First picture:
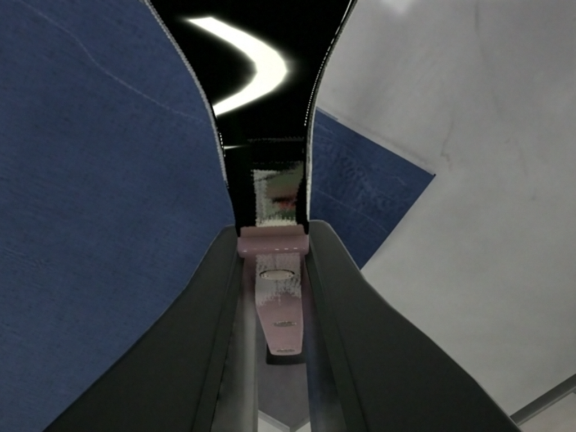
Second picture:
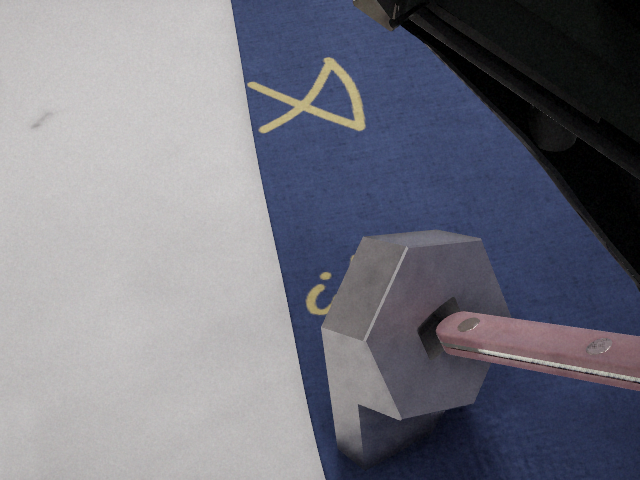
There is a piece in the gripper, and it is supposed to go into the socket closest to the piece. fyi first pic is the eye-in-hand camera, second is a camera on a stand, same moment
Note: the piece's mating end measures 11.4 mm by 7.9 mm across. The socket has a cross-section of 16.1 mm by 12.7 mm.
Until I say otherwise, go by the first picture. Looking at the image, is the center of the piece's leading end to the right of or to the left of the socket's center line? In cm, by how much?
0.02 cm left
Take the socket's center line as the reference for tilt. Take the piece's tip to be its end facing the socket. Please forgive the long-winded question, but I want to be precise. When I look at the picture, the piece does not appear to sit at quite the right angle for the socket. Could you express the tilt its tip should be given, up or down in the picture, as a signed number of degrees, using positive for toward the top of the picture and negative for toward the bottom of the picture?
-5.9°
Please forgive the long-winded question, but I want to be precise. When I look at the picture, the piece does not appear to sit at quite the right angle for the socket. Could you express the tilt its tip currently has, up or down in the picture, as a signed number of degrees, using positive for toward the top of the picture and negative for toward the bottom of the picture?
+5.9°
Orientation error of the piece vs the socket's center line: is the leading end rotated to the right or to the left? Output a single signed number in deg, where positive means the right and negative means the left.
0.6
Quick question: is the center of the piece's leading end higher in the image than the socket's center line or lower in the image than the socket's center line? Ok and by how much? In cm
0.07 cm higher
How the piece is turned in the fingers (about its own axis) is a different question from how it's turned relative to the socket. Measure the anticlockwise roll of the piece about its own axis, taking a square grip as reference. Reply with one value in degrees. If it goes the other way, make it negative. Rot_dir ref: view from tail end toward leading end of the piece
-1.5
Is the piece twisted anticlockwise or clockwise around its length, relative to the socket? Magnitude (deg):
0.8° clockwise
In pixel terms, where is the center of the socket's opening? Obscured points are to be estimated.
x=286, y=348
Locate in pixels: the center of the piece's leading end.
x=286, y=345
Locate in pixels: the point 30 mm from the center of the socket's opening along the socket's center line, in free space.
x=285, y=323
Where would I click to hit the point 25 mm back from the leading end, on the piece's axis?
x=284, y=332
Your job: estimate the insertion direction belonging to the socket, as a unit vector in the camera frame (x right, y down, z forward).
[0.01, 0.49, 0.87]
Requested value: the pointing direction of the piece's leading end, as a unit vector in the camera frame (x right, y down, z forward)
[0.02, 0.40, 0.92]
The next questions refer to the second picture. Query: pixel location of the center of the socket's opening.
x=442, y=328
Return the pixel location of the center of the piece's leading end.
x=446, y=330
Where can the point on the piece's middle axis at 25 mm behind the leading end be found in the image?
x=508, y=341
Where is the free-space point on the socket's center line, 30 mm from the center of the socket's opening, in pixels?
x=520, y=351
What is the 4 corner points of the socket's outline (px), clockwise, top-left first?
x=415, y=327, x=453, y=294, x=468, y=329, x=431, y=363
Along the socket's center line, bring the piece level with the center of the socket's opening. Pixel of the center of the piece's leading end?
x=443, y=330
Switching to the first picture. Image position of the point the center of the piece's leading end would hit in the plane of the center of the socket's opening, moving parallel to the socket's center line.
x=286, y=346
